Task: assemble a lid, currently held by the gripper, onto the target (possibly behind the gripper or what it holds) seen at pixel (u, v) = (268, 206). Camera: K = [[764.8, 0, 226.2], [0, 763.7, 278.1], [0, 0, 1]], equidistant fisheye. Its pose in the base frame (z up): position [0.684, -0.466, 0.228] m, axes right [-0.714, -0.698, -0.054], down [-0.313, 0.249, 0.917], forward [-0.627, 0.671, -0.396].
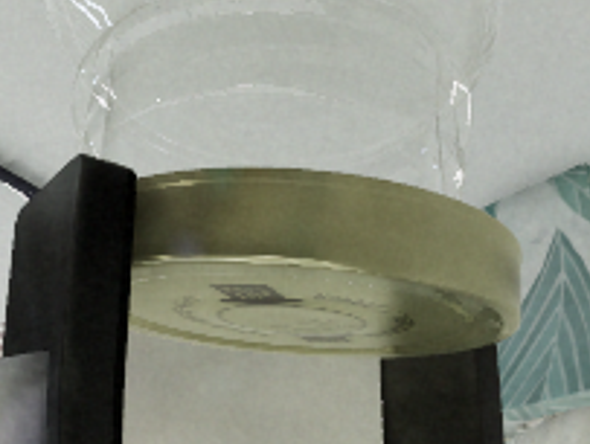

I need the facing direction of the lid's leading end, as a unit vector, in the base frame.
[0.09, -0.15, -0.98]
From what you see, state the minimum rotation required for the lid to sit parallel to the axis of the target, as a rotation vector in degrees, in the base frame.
[8, 5, 0]
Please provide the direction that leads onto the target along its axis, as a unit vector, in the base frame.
[0.00, 0.00, -1.00]
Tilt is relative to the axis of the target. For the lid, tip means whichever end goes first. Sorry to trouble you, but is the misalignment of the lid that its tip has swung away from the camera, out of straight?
No
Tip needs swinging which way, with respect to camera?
Away from the camera.
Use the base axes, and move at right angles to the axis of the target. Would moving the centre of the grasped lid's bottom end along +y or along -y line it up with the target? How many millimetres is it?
+y, 2.9 mm
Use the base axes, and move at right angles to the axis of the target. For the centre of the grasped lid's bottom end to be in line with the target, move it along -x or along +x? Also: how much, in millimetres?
+x, 2.7 mm
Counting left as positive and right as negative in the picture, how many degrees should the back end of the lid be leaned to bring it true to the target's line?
-3°
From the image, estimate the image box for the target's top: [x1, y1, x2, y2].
[77, 87, 463, 282]
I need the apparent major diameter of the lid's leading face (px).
454 px
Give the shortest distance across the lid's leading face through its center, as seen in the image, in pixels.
134 px
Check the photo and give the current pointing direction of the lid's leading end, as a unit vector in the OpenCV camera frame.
[0.09, -0.97, 0.23]
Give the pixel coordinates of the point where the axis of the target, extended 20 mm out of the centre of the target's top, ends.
[264, 331]
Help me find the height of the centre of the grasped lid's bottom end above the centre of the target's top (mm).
7.5 mm
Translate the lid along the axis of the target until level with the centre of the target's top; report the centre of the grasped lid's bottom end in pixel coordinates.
[295, 207]
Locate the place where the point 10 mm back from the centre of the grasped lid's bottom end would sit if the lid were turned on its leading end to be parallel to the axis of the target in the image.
[293, 315]
